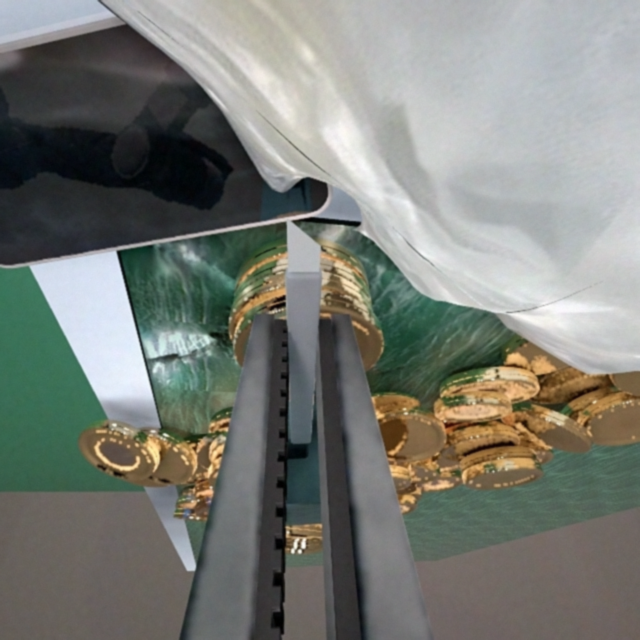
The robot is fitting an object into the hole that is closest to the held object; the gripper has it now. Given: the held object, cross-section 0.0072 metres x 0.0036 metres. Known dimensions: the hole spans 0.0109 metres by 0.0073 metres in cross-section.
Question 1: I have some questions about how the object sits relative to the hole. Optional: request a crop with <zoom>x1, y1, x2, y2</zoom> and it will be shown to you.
<zoom>250, 380, 350, 480</zoom>
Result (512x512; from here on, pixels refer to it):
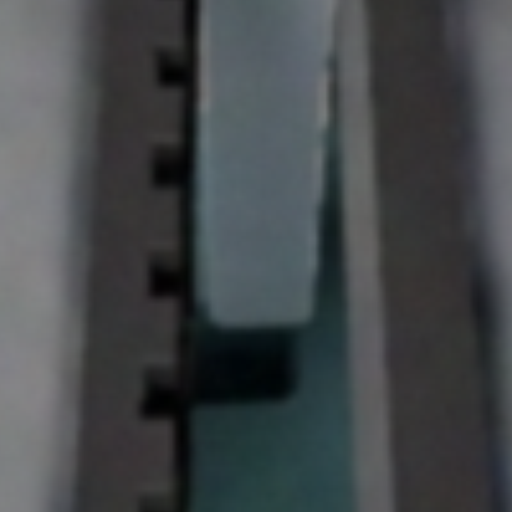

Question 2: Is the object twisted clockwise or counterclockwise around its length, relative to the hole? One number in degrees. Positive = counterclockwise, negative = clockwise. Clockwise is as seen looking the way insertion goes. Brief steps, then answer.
Across its leading end, its midline runs from [209, 307] to [311, 303]
Matched to the hole, that would run from [209, 308] to [311, 303]
So it's rolled about 1° clockwise
Final answer: -1

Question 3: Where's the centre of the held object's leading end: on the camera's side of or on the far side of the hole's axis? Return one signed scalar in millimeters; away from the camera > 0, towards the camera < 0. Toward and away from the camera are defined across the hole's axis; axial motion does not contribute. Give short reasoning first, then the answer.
Leading end at [260, 305], hole at [224, 352]
Gap along the axis ≈ 3.6 mm
Pushed straight in, it lands at [260, 323]
Its miss has a component of 28.0 px away from the camera
Scale that way ≈ 13.8 px/mm
Offset = 28.0 / 13.8 = 2.0 mm
Final answer: 2.0

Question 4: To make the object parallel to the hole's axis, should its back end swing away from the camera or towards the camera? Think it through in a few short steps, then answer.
Leading end at [260, 305]
30 mm back along its center line: [263, 105]
If it were straight, that would be at [265, 118]
The difference has a component of 13.4 px away from the camera
At about 15.68 px/mm, that's 13.4 / 15.68 = 0.9 mm
Its back end leans asin(0.9 / 30) = 2° that way, so its leading end points towards the camera
Final answer: towards
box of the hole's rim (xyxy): [147, 298, 302, 407]
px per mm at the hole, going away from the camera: 13.9
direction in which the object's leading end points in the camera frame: [-0.05, 0.64, 0.77]
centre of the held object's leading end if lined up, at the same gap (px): [224, 334]
